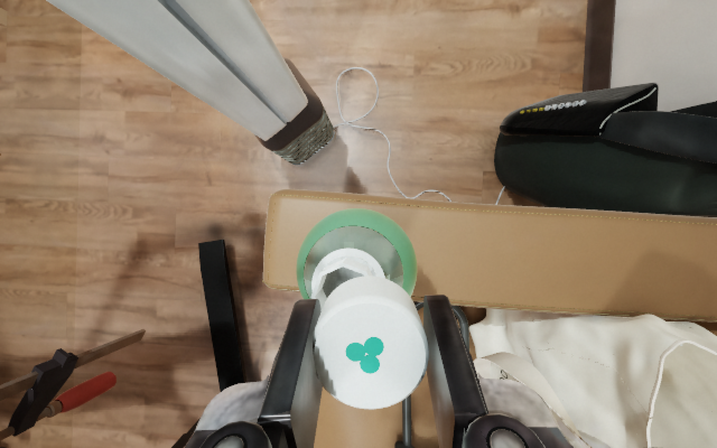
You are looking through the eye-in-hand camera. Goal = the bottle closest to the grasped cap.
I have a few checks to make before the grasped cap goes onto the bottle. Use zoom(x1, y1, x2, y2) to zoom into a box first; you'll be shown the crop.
zoom(290, 218, 520, 448)
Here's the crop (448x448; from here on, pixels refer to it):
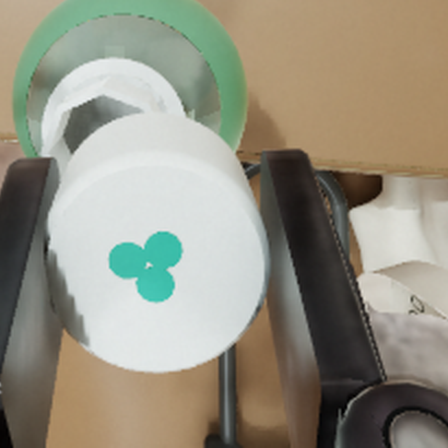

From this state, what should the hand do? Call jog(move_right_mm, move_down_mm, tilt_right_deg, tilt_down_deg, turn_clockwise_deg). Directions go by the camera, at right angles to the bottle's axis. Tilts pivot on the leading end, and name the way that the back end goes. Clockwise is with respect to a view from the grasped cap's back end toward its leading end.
jog(-10.0, -3.3, -1, -6, 0)

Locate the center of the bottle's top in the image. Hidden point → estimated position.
(104, 151)

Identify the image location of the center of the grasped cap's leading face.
(154, 205)

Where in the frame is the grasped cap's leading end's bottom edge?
(154, 296)

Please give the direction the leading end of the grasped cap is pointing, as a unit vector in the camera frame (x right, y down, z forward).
[0.03, -0.12, 0.99]

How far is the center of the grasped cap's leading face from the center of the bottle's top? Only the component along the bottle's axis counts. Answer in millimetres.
Unclear when looking along the axis: roughly 18 to 31 mm. A look from the side would help.

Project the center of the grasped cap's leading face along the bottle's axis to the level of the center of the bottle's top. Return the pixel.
(156, 169)
